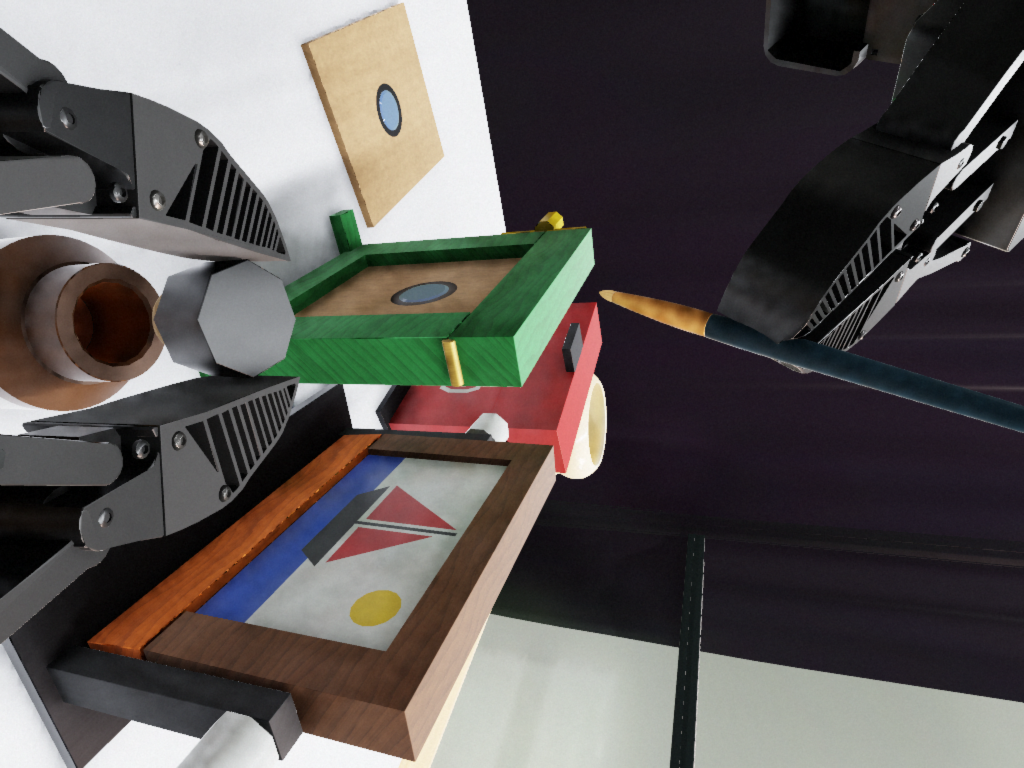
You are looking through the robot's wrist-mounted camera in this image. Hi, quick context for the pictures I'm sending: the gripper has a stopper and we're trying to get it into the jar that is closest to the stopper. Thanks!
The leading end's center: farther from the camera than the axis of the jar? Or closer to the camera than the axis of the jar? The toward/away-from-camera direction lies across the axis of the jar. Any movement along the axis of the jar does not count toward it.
farther
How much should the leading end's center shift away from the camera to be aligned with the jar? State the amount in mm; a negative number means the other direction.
-10.1
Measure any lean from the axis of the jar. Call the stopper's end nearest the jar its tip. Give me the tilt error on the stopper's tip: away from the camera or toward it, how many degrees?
Away from the camera, 7.9°
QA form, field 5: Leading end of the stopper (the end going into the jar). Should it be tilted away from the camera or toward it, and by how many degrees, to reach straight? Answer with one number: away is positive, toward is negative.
-7.9°
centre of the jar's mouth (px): (116, 322)
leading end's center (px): (183, 319)
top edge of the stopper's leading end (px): (180, 285)
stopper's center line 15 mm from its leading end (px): (217, 319)
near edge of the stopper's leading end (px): (149, 320)
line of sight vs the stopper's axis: 34.5°
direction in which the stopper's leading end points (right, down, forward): [-0.89, -0.04, 0.46]
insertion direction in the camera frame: [-0.94, -0.01, 0.34]
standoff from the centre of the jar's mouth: 14.2 mm
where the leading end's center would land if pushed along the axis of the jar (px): (147, 320)
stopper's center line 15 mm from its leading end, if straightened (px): (222, 318)
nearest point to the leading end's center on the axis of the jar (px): (153, 321)
